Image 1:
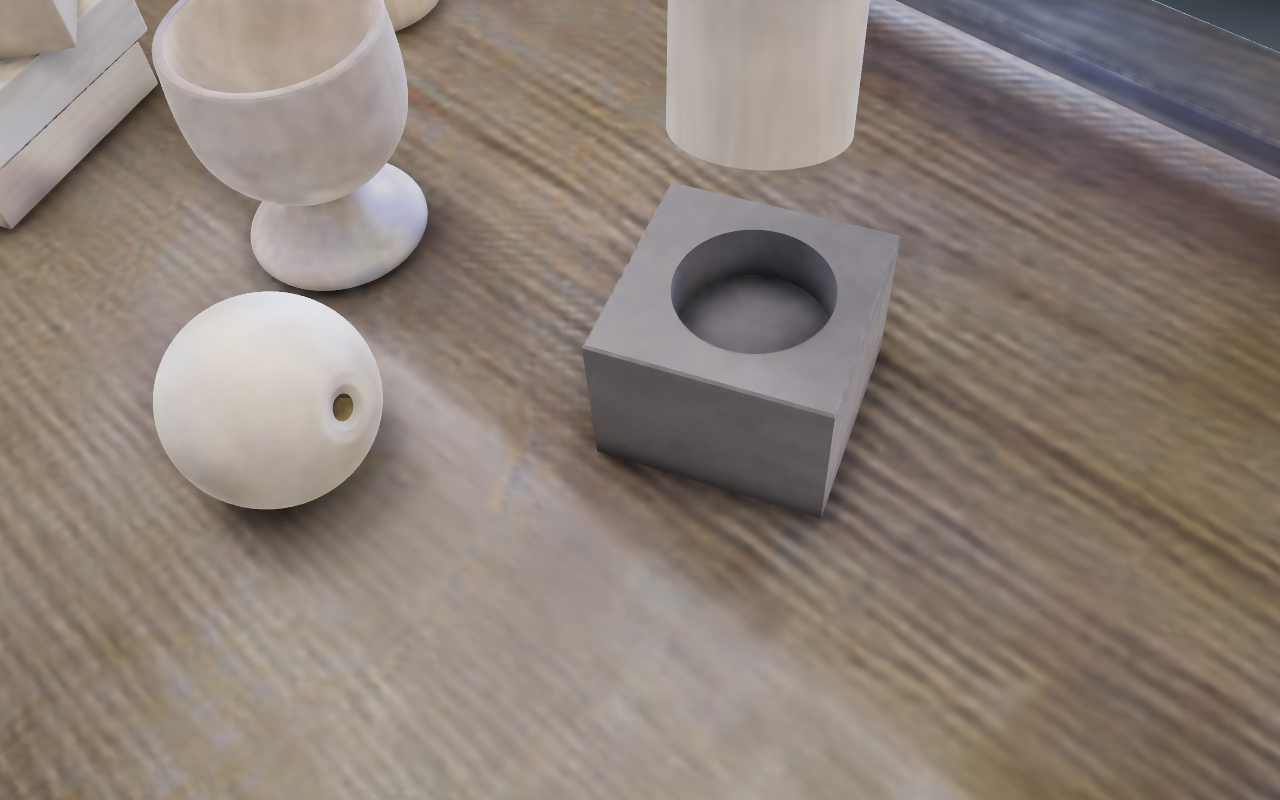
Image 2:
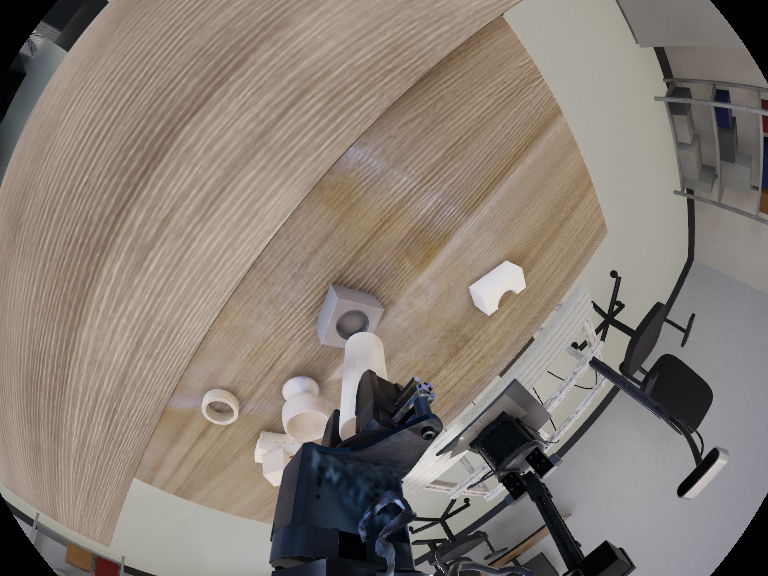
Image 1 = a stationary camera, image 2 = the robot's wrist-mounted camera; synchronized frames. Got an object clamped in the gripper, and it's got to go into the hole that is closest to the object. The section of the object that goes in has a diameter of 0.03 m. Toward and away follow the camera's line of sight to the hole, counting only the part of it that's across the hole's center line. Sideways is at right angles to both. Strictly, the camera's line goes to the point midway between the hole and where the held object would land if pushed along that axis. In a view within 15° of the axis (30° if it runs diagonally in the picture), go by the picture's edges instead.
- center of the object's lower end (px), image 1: x=759, y=127
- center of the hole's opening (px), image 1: x=753, y=289
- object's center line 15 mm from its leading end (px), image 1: x=765, y=36
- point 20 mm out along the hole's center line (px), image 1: x=756, y=211
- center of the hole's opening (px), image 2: x=352, y=325
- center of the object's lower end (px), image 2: x=364, y=348
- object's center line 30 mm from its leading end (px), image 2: x=364, y=369
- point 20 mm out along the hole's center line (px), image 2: x=358, y=336
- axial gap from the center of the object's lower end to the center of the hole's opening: 38.3 mm
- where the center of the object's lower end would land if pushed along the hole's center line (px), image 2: x=352, y=325
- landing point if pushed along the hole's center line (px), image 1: x=753, y=287
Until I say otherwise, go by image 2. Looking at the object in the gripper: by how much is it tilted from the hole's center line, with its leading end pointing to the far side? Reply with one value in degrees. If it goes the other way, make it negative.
+9
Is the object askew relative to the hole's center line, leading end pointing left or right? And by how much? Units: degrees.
right, 13 degrees
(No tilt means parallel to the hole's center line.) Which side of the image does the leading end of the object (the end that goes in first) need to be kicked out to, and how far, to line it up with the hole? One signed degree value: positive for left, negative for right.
13°
